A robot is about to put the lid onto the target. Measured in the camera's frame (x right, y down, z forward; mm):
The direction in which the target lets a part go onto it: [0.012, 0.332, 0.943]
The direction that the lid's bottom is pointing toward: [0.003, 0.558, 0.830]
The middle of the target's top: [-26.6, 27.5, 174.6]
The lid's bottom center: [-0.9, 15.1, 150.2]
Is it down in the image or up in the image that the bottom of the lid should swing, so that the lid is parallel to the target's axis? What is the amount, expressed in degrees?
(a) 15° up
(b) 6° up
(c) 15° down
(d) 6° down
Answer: a
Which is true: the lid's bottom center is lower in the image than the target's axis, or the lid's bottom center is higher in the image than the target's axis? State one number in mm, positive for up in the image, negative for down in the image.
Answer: 4
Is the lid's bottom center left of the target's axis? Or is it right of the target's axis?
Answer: Right
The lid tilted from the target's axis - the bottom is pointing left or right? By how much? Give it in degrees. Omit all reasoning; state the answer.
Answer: 0°
